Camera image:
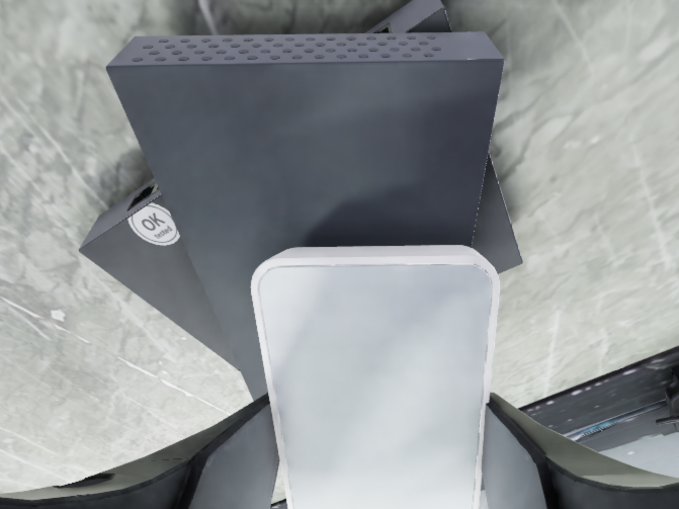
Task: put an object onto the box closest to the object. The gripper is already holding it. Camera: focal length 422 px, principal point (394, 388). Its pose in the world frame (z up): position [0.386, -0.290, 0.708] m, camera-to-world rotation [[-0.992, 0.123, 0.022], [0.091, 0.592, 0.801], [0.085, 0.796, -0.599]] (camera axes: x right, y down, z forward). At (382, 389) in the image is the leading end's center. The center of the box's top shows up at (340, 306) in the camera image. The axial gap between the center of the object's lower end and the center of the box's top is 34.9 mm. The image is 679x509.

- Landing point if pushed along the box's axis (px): (376, 323)
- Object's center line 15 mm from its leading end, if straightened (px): (385, 424)
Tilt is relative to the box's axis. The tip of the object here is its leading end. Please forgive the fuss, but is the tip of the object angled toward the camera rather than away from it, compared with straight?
No
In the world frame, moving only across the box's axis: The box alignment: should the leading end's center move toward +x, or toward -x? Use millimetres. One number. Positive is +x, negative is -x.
+13
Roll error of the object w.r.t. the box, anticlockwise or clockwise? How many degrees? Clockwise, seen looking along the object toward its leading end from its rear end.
Anticlockwise, 1°
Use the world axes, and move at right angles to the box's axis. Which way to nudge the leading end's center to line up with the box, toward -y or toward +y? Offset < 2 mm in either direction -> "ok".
-y
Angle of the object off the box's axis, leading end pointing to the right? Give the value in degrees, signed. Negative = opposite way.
+6
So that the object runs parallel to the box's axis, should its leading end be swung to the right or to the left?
Left
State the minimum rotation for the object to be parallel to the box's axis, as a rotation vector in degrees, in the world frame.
[-27, -3, 0]
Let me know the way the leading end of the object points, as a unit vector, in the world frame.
[-0.05, 0.45, -0.89]
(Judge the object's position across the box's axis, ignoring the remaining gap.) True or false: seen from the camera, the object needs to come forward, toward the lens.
True
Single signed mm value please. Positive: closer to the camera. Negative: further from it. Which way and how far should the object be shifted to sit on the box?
10
